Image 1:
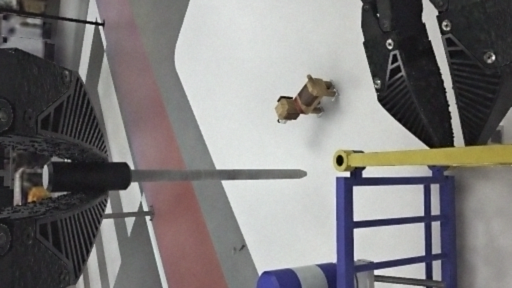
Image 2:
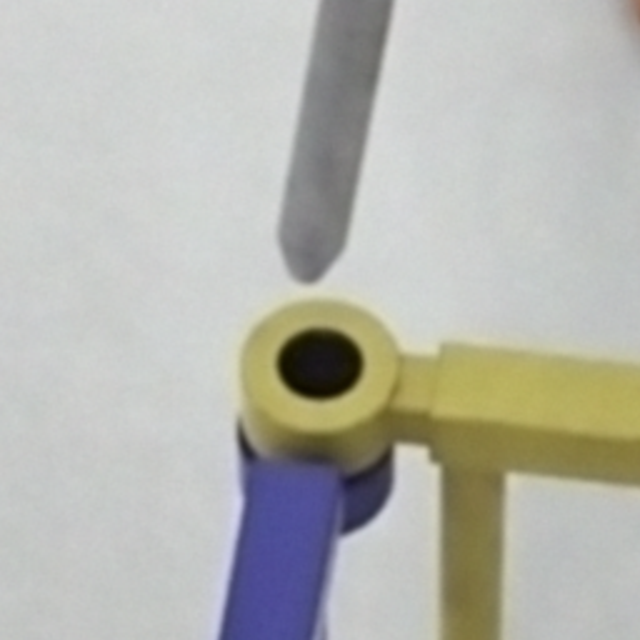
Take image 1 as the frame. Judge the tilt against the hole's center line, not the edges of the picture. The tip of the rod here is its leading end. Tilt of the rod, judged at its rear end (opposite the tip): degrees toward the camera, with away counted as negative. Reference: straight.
6°

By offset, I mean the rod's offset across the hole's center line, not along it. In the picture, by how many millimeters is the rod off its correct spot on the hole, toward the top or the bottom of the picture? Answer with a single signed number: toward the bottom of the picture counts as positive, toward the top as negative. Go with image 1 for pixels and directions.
+8.2 mm

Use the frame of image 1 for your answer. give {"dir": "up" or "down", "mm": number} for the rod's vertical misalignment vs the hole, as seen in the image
{"dir": "down", "mm": 8.2}

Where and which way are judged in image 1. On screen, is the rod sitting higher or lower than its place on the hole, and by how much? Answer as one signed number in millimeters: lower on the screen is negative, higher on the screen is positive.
-8.2 mm
